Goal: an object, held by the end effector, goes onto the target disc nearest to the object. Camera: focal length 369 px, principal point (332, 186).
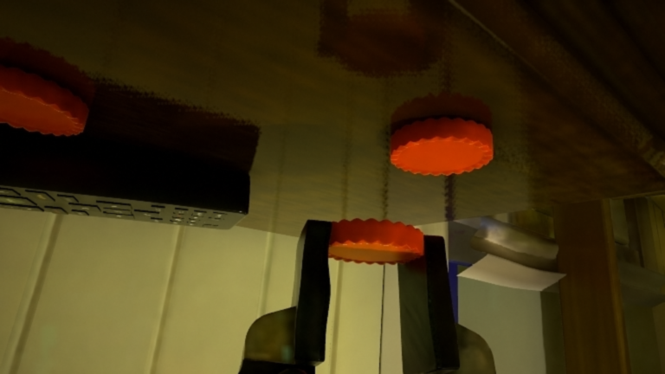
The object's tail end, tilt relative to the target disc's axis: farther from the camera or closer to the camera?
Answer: closer
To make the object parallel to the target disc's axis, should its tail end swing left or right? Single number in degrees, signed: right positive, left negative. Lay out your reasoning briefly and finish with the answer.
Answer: Leading end at (370, 233)
10 mm back along its center line: (369, 265)
If it were straight, that would be at (369, 265)
The difference has a component of 0.7 px right
At about 3.32 px/mm, that's 0.7 / 3.32 = 0.2 mm
Its tail end leans asin(0.2 / 10) = 1° that way, so its leading end points left
Final answer: -1
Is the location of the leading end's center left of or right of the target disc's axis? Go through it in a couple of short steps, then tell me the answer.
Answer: Leading end at (370, 233), target disc at (439, 159)
Gap along the axis ≈ 25.0 mm
Pushed straight on, it lands at (374, 158)
Its miss has a component of 65.4 px left
Scale that way ≈ 3.12 px/mm
Offset = 65.4 / 3.12 = 21.0 mm
Final answer: left
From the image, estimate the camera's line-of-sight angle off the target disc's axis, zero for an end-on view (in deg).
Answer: 68°
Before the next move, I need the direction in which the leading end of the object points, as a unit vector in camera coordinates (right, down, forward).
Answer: [0.07, -0.93, 0.37]
